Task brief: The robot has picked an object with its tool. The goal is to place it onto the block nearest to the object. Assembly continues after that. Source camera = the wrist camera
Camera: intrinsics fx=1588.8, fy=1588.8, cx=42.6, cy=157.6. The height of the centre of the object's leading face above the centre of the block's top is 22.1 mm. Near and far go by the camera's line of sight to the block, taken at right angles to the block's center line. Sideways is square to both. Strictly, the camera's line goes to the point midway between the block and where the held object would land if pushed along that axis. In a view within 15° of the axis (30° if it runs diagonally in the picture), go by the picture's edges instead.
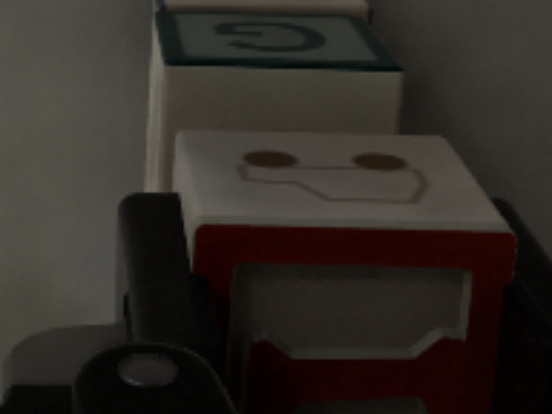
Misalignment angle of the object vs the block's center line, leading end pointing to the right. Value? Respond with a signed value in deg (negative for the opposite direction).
0.0
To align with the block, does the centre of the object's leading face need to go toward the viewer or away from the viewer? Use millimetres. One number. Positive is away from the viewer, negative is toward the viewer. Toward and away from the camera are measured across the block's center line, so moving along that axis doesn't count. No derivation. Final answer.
-1.7
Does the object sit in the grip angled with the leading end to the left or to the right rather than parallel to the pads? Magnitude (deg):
2.2° right
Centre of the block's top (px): (276, 179)
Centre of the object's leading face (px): (301, 256)
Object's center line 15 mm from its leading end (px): (320, 310)
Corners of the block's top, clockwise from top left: (162, 59), (407, 66), (385, 294), (151, 286)
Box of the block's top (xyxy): [151, 59, 407, 294]
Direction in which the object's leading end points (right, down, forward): [0.02, -0.32, 0.95]
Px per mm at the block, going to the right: 8.0
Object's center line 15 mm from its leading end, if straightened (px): (320, 309)
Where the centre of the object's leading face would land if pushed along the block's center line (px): (277, 192)
